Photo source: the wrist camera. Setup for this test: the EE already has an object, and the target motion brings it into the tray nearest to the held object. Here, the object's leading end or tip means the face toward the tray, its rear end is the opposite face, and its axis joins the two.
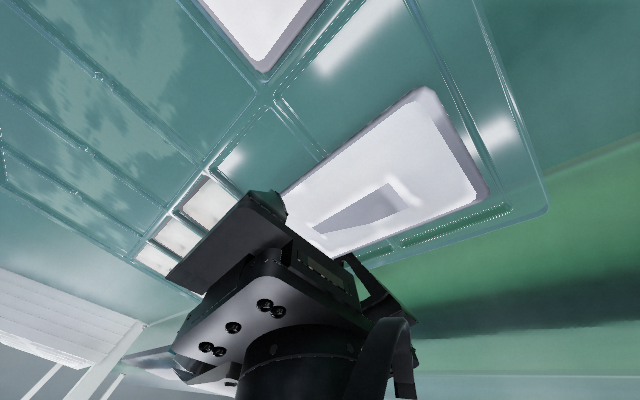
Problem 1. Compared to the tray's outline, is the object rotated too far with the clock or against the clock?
against

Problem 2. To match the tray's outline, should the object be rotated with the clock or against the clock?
with

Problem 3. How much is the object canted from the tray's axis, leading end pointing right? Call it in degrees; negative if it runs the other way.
-2

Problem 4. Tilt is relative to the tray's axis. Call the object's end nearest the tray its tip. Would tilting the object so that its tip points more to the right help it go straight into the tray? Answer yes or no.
yes

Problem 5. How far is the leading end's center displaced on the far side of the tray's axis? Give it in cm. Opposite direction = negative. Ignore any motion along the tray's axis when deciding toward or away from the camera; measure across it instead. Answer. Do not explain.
0.49

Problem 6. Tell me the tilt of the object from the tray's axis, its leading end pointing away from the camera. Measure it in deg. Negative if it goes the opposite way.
-4
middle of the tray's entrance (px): [343, 187]
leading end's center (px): [341, 210]
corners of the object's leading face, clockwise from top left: [241, 222], [425, 77], [491, 192], [306, 266]
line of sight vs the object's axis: 44 deg
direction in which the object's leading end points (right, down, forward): [0.16, -0.65, 0.74]
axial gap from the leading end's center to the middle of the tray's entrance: 2.57 cm
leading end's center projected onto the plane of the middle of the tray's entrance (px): [344, 192]
